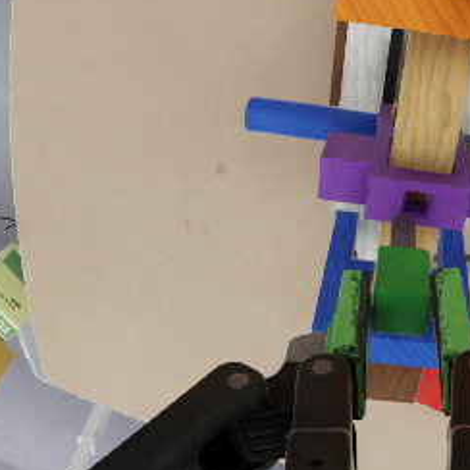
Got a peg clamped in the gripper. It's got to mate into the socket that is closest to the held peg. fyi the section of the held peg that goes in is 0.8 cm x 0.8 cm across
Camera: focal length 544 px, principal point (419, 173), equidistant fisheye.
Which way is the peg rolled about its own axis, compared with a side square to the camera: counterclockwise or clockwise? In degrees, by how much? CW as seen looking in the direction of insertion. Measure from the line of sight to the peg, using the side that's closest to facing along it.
clockwise, 5°
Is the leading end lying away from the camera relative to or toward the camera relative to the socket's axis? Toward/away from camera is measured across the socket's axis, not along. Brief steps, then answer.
Leading end at (402, 221), socket at (417, 204)
Gap along the axis ≈ 1.1 mm
Pushed straight in, it lands at (402, 220)
Its miss has a component of 15.9 px away from the camera
Scale that way ≈ 2.37 px/mm
Offset = 15.9 / 2.37 = 6.7 mm
=> away
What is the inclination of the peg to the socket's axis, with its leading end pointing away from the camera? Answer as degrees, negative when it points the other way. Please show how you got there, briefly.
Leading end at (402, 221)
50 mm back along its center line: (401, 311)
If it were straight, that would be at (398, 322)
The difference has a component of 10.4 px toward the camera
At about 2.55 px/mm, that's 10.4 / 2.55 = 4.1 mm
Its tail end leans asin(4.1 / 50) = 5° that way, so its leading end points away from the camera
=> 5
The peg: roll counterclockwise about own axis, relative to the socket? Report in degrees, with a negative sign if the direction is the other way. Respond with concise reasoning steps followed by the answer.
Across its leading end, its midline runs from (394, 221) to (411, 222)
Matched to the socket, that would run from (394, 220) to (411, 222)
So it's rolled about 2° counterclockwise
=> 2
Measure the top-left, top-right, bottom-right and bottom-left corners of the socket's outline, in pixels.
(405, 191), (432, 195), (428, 217), (402, 213)
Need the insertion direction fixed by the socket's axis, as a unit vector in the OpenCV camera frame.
[0.00, -0.49, 0.87]
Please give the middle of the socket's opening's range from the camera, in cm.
19.0 cm
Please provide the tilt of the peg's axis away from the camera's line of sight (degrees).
30°
